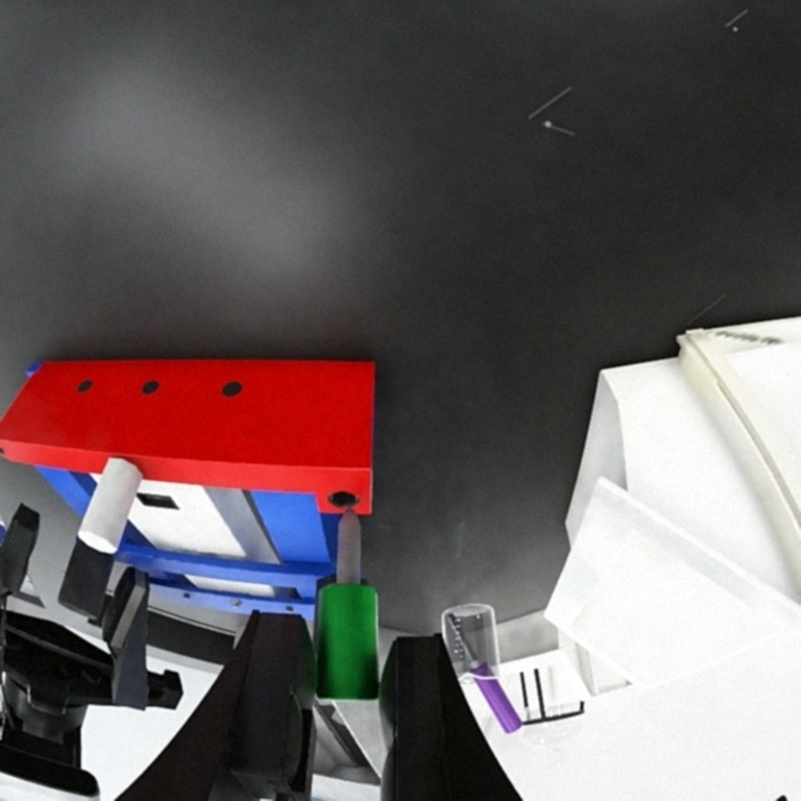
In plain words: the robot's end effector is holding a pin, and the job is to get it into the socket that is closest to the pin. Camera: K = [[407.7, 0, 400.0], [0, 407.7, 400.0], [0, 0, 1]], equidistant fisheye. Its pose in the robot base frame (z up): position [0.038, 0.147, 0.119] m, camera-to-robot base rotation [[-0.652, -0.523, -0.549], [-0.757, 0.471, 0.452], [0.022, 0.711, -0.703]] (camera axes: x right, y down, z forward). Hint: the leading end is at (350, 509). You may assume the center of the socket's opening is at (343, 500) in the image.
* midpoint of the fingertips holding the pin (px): (349, 643)
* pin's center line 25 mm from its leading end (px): (348, 593)
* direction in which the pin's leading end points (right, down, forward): [-0.04, -0.72, 0.69]
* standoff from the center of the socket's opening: 3 mm
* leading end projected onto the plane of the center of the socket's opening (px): (350, 500)
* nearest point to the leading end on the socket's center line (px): (342, 509)
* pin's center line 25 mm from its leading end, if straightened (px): (346, 593)

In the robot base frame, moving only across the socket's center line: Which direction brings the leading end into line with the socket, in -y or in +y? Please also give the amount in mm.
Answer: 2 mm +y

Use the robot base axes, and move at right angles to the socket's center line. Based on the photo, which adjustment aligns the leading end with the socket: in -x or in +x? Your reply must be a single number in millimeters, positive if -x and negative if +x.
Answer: -1

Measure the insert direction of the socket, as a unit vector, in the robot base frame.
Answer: [0.00, 0.00, -1.00]

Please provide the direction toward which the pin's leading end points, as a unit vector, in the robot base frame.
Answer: [0.03, 0.00, -1.00]

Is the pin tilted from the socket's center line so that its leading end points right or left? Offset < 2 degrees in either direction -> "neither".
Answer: neither

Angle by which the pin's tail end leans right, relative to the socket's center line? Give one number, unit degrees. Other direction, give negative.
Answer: 1.4

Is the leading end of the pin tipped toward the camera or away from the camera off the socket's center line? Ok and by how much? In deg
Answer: 1.0 degrees toward

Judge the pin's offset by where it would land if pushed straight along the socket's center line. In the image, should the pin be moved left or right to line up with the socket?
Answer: Left

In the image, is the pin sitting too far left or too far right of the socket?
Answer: Right
